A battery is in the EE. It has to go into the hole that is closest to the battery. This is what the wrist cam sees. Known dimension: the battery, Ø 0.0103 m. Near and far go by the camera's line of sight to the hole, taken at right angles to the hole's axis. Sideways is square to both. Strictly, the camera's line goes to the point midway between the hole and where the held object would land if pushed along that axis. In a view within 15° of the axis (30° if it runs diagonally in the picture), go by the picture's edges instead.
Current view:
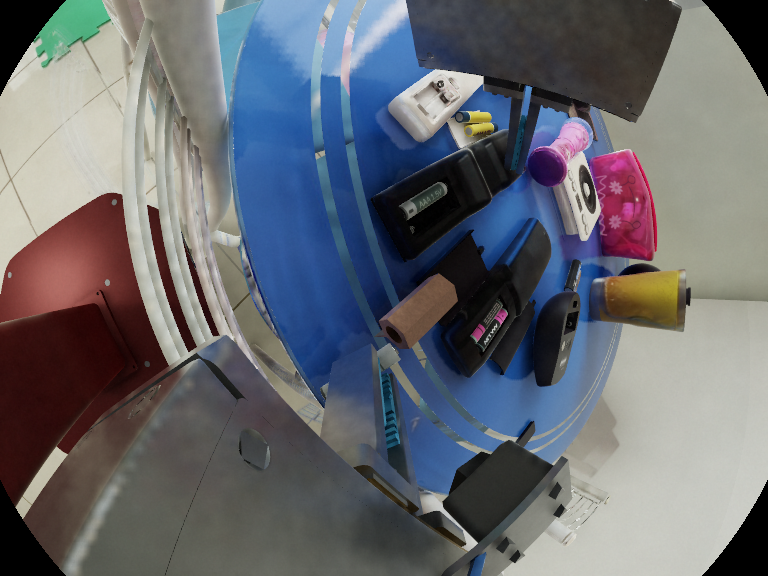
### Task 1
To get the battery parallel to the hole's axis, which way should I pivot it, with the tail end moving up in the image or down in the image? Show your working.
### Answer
Leading end at [397, 349]
30 mm back along its center line: [348, 381]
If it were straight, that would be at [353, 389]
The difference has a component of 9.5 px up in the image
At about 2.02 px/mm, that's 9.5 / 2.02 = 4.7 mm
Its tail end leans asin(4.7 / 30) = 9° that way, so its leading end points down in the image
Answer: Down
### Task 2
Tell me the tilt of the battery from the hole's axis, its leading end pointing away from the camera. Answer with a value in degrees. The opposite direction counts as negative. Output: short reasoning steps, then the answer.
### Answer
If it were straight, the battery would be seen about 71° from end-on
It's seen about 89° from end-on
Its tail end leans 89 - 71 = 18° farther from the camera, so its leading end points closer to the camera
Answer: -18
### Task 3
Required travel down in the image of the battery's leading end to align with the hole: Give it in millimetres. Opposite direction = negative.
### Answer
-6.9
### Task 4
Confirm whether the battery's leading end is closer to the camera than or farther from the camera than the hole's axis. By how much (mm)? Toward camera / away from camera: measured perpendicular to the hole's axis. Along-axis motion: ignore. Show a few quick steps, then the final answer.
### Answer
Leading end at [397, 349], hole at [393, 334]
Gap along the axis ≈ 5.9 mm
Pushed straight in, it lands at [405, 342]
Its miss has a component of 3.0 px closer to the camera
Scale that way ≈ 0.69 px/mm
Offset = 3.0 / 0.69 = 4.3 mm
Answer: Closer, 4.3 mm
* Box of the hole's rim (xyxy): [385, 326, 401, 343]
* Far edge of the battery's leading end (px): [397, 350]
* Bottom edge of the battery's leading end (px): [402, 358]
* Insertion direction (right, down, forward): [0.70, -0.57, 0.43]
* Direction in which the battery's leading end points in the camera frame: [0.83, -0.55, 0.09]
